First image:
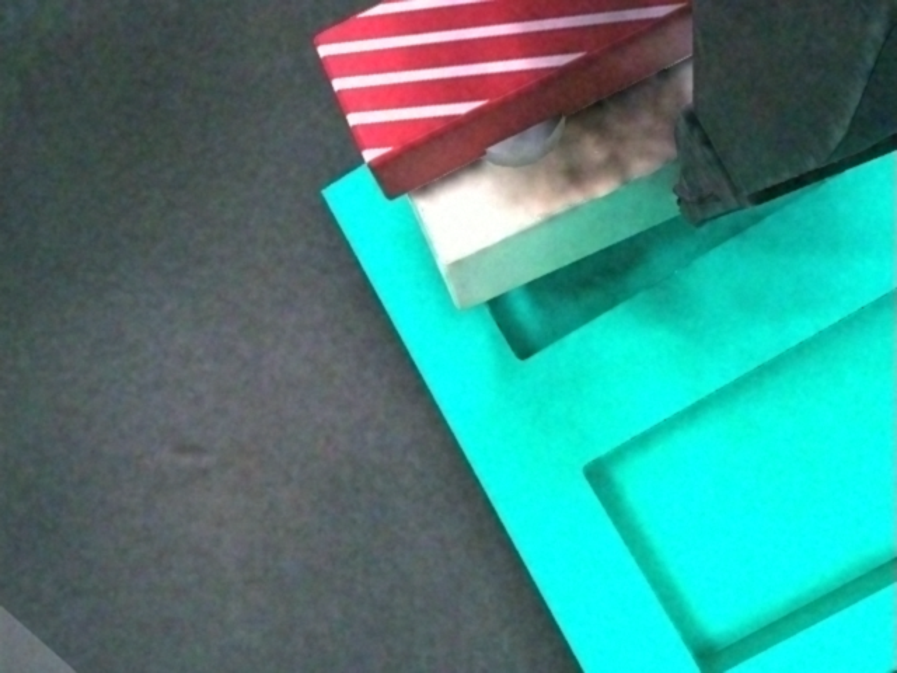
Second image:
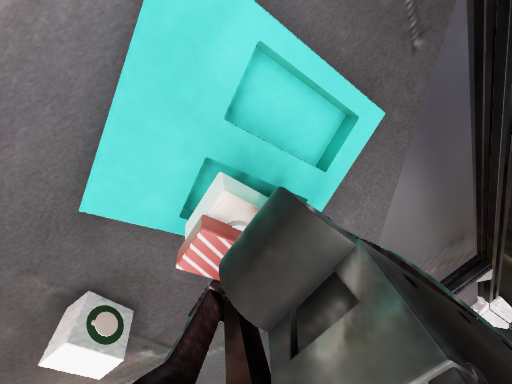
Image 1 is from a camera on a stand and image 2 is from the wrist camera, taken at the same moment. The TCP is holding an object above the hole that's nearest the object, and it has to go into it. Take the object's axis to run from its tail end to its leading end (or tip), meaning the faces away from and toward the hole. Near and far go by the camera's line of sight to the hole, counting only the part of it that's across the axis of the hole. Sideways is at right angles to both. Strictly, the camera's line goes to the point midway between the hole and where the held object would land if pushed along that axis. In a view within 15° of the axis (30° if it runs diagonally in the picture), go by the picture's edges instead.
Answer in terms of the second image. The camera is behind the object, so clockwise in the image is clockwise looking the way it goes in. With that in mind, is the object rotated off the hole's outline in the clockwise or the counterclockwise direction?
It's rotated off in the clockwise direction.
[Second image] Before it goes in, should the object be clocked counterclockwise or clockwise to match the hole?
counterclockwise
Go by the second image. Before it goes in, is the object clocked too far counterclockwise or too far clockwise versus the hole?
clockwise
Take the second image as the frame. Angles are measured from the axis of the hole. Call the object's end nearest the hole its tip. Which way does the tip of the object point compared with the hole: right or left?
Right
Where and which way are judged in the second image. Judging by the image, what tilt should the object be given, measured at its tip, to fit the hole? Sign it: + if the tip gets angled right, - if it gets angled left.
-7.4°
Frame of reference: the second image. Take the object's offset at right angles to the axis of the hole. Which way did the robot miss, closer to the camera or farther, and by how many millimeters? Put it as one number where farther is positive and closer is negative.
+4.4 mm
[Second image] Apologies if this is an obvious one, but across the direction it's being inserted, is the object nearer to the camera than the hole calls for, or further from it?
further
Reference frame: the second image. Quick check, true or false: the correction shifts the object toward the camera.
True
